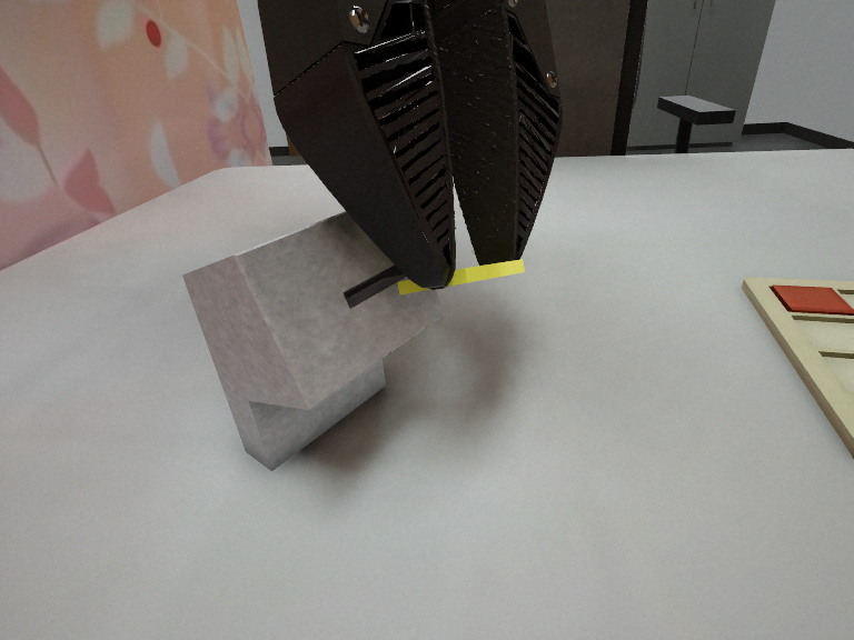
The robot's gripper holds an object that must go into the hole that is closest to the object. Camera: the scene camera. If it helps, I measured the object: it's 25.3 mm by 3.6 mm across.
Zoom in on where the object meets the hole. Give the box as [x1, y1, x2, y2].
[290, 210, 530, 450]
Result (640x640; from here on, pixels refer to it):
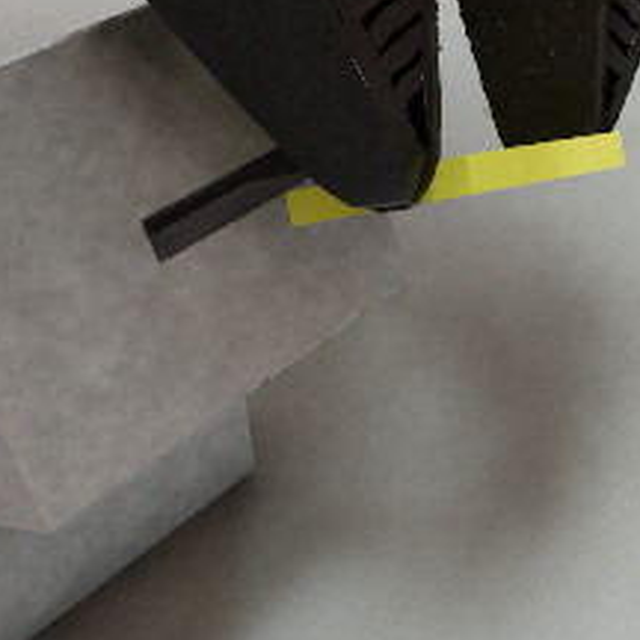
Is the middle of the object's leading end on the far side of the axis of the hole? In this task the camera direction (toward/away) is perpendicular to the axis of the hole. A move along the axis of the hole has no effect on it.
yes
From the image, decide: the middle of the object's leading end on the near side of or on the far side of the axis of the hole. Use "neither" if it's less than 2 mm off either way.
far side
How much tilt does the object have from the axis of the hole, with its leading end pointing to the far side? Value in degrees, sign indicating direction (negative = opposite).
-1
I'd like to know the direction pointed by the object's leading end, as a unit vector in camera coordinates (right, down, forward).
[-0.70, 0.08, 0.71]
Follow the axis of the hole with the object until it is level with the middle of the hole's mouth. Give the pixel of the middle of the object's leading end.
[324, 202]
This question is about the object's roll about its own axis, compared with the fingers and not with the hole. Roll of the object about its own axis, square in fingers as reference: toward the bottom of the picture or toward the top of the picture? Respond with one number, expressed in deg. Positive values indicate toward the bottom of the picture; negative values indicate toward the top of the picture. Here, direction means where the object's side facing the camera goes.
-1
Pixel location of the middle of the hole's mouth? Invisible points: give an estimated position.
[240, 192]
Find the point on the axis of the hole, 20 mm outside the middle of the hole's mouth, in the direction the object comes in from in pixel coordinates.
[368, 168]
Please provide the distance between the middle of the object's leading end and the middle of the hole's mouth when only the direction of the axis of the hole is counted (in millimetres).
7.4
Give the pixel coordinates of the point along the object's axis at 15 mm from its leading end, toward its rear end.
[472, 175]
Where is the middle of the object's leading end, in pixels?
[369, 195]
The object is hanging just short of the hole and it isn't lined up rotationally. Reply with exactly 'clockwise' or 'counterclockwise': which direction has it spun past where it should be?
clockwise
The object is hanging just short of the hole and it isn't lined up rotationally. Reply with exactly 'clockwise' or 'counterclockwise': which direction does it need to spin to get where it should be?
counterclockwise
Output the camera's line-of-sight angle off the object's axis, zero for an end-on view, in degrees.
46
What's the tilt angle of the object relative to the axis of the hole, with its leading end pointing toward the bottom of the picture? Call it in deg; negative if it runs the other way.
1
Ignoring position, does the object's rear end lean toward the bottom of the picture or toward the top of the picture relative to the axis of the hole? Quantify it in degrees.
1° up
